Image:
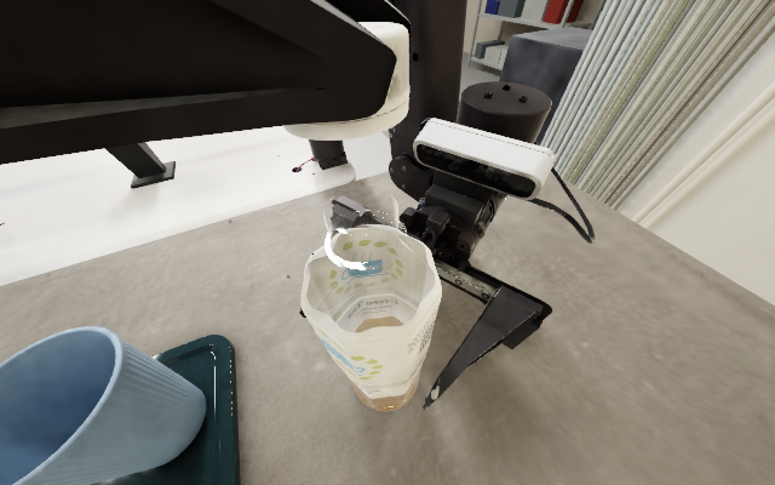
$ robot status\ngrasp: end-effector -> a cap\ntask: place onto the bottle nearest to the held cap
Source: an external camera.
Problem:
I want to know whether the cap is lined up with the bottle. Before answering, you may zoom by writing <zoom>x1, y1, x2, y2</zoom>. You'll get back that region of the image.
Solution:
<zoom>200, 30, 450, 280</zoom>
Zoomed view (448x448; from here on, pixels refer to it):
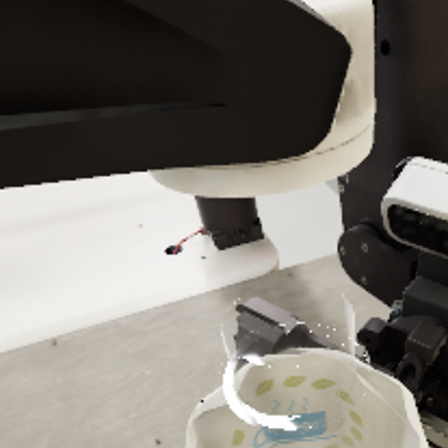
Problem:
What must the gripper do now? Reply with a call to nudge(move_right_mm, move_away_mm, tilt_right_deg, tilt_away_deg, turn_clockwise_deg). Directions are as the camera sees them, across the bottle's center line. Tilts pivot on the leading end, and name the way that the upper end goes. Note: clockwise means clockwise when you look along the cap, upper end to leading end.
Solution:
nudge(0.5, -0.8, 2, -3, 0)
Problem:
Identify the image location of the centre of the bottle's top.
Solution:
[288, 319]
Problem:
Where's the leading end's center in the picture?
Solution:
[261, 149]
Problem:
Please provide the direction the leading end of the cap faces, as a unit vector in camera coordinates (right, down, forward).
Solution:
[0.06, 0.69, 0.72]
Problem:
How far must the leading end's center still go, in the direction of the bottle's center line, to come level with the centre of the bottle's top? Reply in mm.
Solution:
29.3 mm
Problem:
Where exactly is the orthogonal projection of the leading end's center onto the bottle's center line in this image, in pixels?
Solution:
[265, 151]
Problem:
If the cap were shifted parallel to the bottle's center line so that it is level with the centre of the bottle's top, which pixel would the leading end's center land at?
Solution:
[285, 317]
